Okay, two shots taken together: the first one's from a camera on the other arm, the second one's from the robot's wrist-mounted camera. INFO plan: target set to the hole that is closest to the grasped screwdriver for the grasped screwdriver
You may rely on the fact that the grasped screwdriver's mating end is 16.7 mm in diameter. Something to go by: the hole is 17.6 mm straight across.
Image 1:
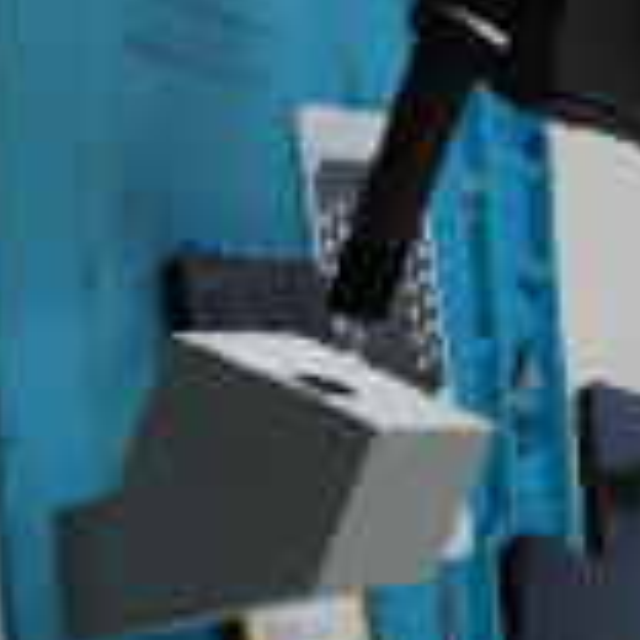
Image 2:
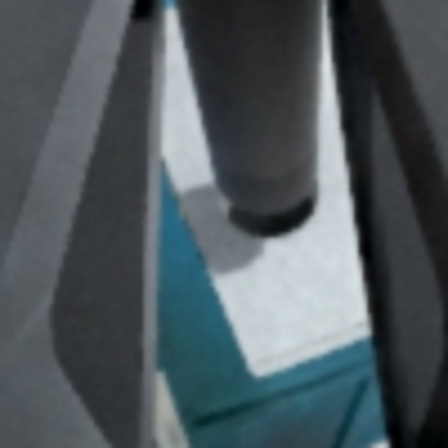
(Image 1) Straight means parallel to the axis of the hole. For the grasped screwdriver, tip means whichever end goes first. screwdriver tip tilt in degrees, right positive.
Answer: 4

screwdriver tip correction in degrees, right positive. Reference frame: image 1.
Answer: -4

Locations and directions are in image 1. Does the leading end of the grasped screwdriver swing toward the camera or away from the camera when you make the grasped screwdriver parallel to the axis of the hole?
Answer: away

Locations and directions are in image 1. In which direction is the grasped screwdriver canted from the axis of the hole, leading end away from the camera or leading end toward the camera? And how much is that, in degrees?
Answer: toward, 5 degrees

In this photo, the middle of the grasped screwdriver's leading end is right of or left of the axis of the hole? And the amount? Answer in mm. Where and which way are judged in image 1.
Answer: right, 0.3 mm

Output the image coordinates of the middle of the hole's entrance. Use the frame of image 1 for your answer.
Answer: (325, 384)

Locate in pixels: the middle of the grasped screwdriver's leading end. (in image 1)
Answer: (354, 316)

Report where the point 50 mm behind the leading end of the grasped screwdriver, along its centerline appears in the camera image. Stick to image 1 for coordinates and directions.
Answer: (420, 130)

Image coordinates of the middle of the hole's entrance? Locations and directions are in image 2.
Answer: (268, 190)

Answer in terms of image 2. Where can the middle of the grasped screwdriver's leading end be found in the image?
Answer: (265, 169)

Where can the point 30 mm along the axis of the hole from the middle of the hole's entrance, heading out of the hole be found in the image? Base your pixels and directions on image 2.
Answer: (263, 150)

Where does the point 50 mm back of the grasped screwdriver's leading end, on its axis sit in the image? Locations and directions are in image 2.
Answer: (252, 33)

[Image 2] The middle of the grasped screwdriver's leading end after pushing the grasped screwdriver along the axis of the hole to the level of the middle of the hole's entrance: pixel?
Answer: (268, 192)

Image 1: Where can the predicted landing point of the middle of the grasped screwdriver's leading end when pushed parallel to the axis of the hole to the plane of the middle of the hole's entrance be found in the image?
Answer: (326, 385)

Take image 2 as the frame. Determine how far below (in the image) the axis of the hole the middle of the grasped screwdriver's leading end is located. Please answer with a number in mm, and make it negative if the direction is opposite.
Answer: 0.4
